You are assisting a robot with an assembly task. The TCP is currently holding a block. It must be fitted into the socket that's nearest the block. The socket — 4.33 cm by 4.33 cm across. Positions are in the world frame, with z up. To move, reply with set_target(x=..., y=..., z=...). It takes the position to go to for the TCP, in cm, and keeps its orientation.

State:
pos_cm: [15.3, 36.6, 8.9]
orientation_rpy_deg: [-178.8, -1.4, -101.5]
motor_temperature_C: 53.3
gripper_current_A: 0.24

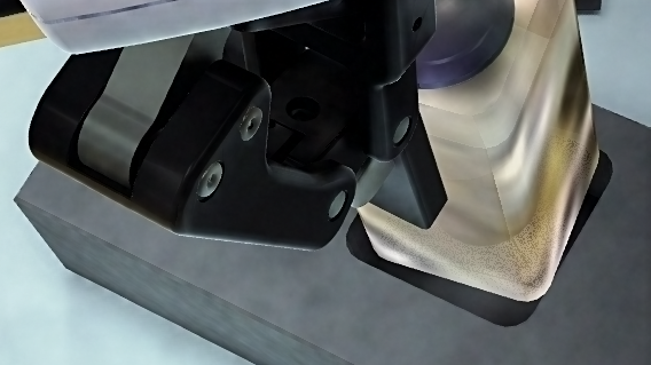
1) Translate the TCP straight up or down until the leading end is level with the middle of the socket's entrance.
set_target(x=15.3, y=36.6, z=8.7)
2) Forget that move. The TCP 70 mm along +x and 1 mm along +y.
set_target(x=22.3, y=36.7, z=8.9)
